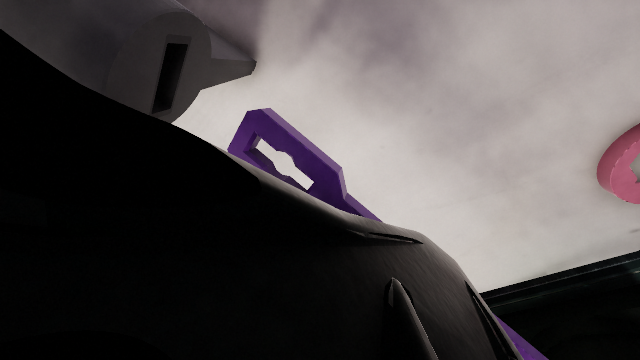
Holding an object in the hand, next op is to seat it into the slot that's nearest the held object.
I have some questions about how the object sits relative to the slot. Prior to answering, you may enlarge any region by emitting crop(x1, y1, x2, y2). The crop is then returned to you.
crop(90, 0, 430, 340)
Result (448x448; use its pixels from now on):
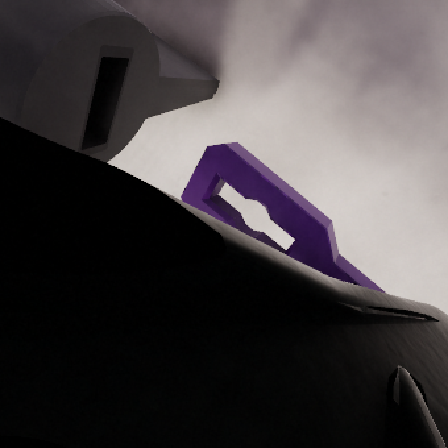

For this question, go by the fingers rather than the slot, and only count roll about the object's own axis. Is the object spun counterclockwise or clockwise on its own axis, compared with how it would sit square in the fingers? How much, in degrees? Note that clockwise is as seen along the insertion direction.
clockwise, 0.8 degrees

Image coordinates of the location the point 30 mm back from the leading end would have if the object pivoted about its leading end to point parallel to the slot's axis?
x=309, y=243

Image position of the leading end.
x=200, y=170

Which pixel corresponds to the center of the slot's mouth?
x=104, y=105

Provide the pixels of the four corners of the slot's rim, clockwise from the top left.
x=101, y=56, x=129, y=58, x=106, y=143, x=80, y=150

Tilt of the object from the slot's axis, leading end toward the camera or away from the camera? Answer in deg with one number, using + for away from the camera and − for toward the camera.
8.7

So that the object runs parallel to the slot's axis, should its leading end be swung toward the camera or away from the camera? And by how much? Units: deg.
toward, 8.7 degrees

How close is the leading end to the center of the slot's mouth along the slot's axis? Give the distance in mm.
26 mm

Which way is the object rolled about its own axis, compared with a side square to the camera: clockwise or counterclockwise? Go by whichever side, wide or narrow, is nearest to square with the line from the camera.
counterclockwise

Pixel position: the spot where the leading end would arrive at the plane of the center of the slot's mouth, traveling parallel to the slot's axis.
x=93, y=100

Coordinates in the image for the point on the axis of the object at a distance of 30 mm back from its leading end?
x=302, y=255

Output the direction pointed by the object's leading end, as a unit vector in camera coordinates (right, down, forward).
[-0.77, -0.64, -0.01]

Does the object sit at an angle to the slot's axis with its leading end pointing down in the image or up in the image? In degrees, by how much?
up, 6.1 degrees

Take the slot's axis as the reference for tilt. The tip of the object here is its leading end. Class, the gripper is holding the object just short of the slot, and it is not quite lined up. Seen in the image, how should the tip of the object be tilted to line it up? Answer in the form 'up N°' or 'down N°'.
down 6.1°

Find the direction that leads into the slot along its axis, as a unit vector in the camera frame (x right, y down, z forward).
[-0.82, -0.55, -0.16]

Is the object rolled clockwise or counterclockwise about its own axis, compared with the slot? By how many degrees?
clockwise, 2.2 degrees

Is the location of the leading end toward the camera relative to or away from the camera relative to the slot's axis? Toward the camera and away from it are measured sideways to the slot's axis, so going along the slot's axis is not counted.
toward

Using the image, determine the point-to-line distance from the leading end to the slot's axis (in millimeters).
4 mm
